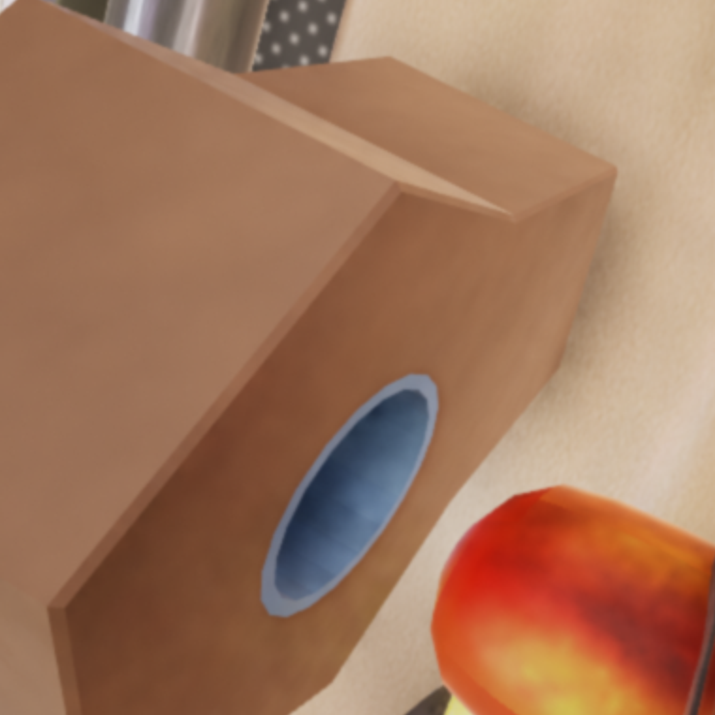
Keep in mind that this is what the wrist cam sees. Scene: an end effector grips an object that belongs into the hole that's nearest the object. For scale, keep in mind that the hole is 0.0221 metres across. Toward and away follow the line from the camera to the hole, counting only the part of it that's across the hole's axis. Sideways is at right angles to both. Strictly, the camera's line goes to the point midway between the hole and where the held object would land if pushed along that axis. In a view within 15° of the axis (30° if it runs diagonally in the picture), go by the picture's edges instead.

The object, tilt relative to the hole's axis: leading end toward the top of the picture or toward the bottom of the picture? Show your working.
Leading end at [462, 552]
10 mm back along its center line: [571, 619]
If it were straight, that would be at [574, 616]
The difference has a component of 4.0 px toward the bottom of the picture
At about 13.84 px/mm, that's 4.0 / 13.84 = 0.3 mm
Its rear end leans asin(0.3 / 10) = 2° that way, so its leading end points toward the top of the picture
Final answer: Up

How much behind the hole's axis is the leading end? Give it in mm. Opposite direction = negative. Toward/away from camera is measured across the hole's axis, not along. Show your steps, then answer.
Leading end at [462, 552], hole at [358, 493]
Gap along the axis ≈ 15.1 mm
Pushed straight in, it lands at [302, 462]
Its miss has a component of 63.9 px toward the viewer
Scale that way ≈ 4.34 px/mm
Offset = 63.9 / 4.34 = 14.7 mm
Final answer: -14.7

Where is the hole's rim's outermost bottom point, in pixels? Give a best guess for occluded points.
[288, 600]

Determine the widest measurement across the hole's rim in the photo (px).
247

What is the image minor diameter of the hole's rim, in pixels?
82

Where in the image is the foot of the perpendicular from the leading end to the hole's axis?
[494, 569]
